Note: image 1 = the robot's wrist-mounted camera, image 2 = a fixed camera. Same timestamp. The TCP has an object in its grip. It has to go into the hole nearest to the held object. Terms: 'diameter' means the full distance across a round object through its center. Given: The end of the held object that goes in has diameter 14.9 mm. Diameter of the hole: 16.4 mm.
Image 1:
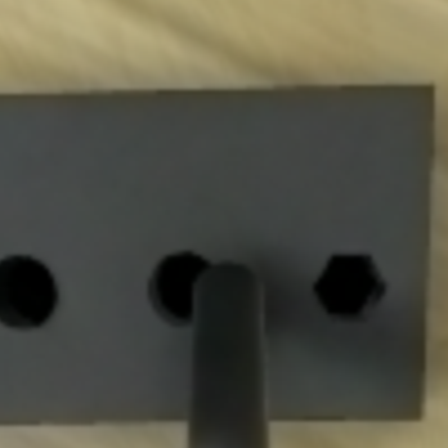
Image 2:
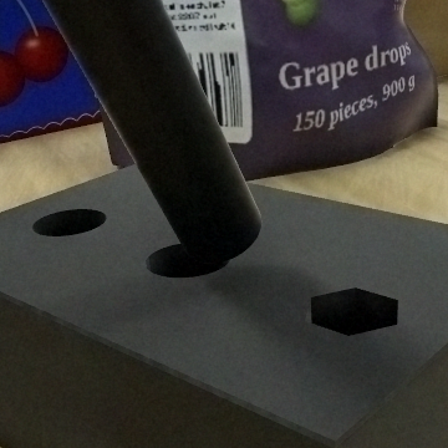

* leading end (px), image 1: x=227, y=291
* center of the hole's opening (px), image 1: x=184, y=290
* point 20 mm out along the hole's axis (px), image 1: x=177, y=294
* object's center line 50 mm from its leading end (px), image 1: x=228, y=431
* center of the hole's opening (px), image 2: x=188, y=259
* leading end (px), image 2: x=223, y=233
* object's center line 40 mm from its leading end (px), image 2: x=128, y=50
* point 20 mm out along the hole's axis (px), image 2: x=178, y=158
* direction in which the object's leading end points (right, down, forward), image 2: [0.35, 0.69, 0.63]
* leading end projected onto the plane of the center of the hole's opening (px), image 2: x=226, y=271
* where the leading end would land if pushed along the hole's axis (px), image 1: x=229, y=290

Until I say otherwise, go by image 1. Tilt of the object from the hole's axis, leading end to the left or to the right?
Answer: left

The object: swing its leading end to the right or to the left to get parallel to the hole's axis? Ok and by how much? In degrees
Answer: right, 2°

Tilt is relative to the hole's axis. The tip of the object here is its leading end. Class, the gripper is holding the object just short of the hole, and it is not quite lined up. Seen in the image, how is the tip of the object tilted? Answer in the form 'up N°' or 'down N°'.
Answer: up 27°

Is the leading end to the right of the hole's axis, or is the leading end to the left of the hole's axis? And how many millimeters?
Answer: right, 9.9 mm

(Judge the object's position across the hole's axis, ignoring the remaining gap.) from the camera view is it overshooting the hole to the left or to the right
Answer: to the right

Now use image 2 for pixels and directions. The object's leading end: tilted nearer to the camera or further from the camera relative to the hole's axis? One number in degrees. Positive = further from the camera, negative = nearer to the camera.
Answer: +20

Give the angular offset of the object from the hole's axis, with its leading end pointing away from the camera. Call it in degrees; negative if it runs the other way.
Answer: +20
